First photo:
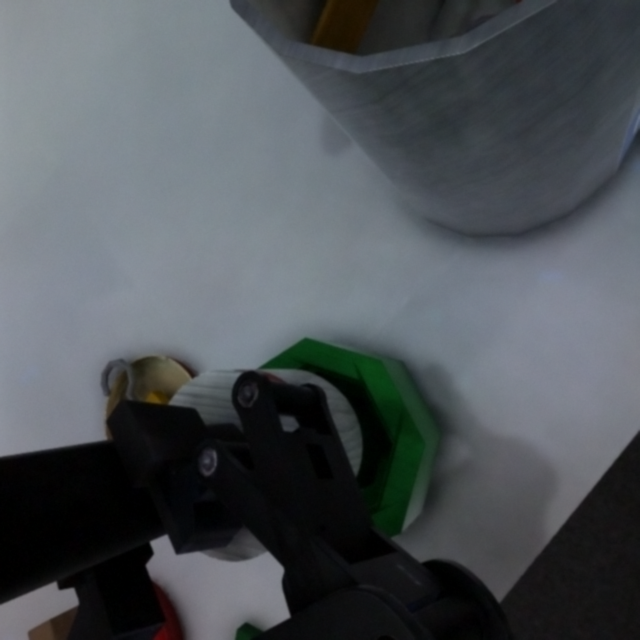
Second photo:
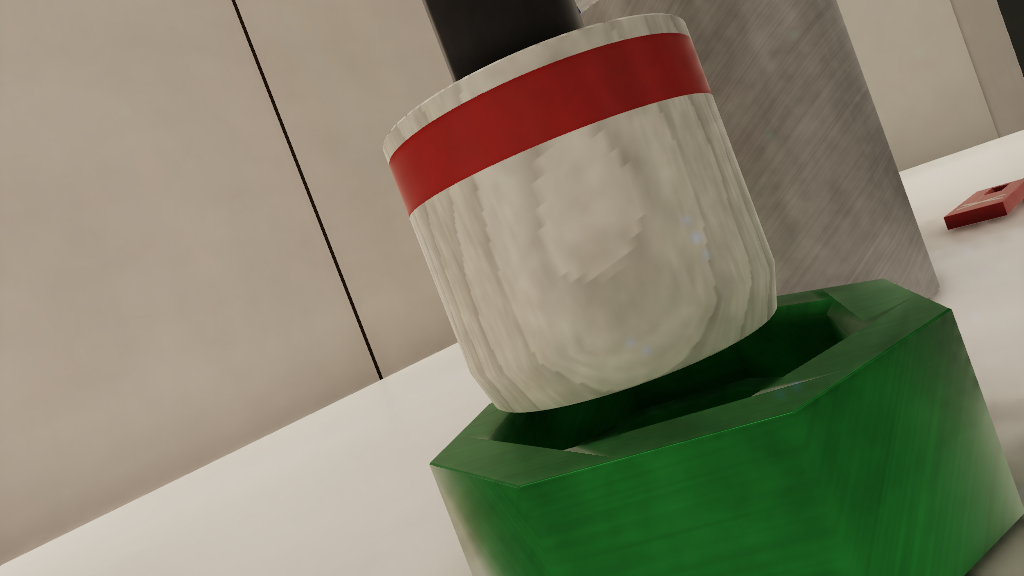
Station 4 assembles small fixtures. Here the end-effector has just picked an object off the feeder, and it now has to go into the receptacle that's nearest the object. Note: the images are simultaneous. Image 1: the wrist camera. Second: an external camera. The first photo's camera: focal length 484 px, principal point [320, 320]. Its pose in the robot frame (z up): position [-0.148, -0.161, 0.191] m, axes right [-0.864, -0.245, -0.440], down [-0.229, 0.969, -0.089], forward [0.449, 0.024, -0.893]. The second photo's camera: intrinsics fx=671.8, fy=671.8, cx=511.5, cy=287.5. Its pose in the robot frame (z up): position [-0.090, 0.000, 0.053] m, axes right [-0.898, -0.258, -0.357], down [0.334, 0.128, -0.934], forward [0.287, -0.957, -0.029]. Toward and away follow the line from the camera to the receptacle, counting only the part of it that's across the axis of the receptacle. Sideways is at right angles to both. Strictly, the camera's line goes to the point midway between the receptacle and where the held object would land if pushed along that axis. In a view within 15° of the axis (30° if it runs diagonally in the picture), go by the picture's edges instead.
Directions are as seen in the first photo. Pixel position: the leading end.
[300, 441]
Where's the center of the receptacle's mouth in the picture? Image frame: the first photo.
[314, 447]
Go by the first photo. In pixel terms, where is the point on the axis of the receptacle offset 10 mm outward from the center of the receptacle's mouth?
[302, 451]
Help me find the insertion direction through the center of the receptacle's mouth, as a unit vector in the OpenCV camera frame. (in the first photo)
[0.44, 0.09, 0.89]
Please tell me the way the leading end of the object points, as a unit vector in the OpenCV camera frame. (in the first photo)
[0.44, 0.09, 0.89]
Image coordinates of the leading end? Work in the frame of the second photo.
[630, 353]
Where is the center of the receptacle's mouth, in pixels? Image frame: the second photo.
[663, 367]
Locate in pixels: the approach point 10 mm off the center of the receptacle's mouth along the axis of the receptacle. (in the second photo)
[642, 310]
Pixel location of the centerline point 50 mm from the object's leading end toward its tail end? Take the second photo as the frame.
[523, 72]
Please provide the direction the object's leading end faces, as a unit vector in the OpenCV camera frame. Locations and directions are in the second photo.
[0.36, 0.93, 0.03]
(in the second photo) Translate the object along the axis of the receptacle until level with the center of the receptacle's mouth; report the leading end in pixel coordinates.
[638, 373]
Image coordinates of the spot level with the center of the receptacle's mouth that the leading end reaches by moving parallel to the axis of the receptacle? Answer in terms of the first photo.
[305, 439]
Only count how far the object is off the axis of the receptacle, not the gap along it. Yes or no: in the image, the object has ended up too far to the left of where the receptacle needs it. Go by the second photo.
Yes
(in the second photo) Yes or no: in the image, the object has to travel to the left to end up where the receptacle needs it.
No
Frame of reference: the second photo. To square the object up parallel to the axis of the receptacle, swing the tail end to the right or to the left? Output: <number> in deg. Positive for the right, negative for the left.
0
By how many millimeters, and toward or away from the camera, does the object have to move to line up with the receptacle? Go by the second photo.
2.0 mm toward the camera.
